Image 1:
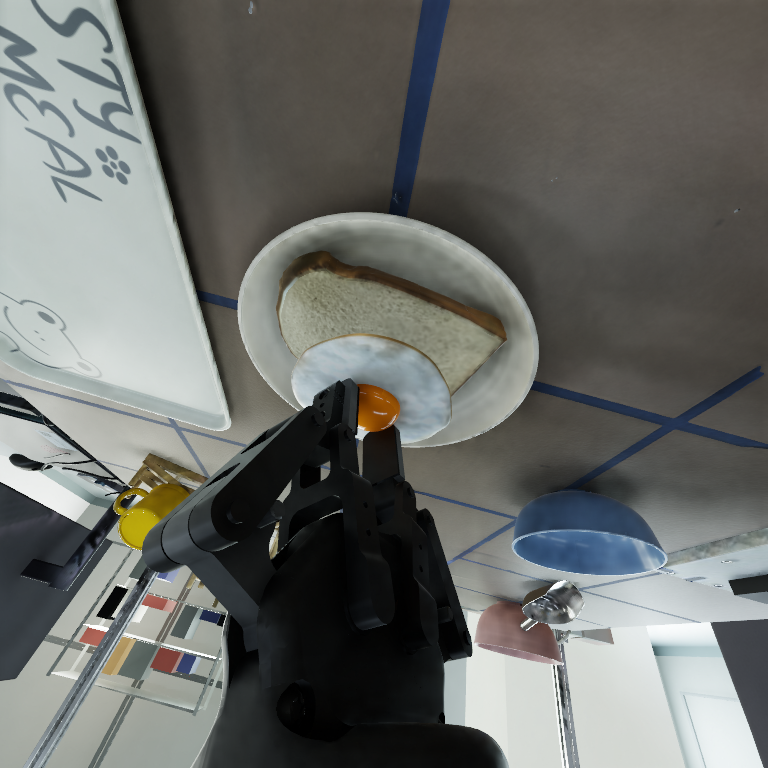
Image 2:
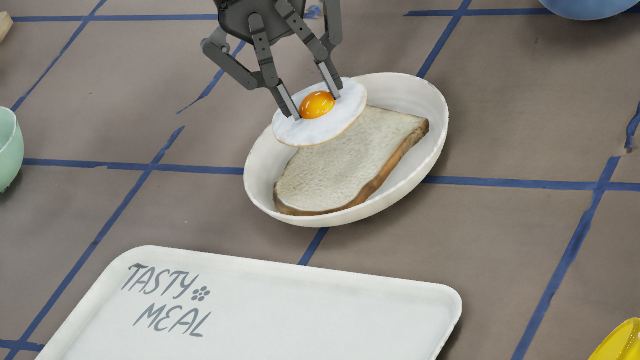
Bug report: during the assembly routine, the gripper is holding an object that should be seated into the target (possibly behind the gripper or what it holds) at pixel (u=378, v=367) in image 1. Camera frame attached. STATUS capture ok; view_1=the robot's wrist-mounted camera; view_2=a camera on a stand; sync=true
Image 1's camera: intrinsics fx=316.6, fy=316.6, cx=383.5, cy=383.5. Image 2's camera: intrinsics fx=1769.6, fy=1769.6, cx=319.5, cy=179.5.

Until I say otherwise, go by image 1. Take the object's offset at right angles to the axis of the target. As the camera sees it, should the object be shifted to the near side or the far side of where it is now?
the far side

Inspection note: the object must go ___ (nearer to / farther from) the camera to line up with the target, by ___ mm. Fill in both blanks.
Farther from, 10.8 mm

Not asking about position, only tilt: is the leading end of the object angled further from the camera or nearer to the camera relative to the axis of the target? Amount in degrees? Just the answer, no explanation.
further, 1°

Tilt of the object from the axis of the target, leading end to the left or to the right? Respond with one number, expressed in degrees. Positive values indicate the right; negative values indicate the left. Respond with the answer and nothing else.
0

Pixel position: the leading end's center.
(372,395)

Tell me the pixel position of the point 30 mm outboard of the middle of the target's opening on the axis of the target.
(368,401)

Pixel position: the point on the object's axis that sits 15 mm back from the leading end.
(366,415)

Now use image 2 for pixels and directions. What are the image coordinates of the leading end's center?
(321,114)

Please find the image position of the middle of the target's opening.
(343,143)

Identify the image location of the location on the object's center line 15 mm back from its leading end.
(315,101)

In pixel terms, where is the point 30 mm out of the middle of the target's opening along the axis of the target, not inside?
(332,118)

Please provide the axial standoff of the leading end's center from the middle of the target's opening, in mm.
33.4 mm

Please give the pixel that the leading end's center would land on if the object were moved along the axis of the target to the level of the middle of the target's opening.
(334,142)

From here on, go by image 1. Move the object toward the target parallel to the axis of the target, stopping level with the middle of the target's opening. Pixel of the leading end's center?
(383,357)

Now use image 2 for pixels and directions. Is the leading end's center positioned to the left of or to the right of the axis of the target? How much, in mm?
left, 7.1 mm
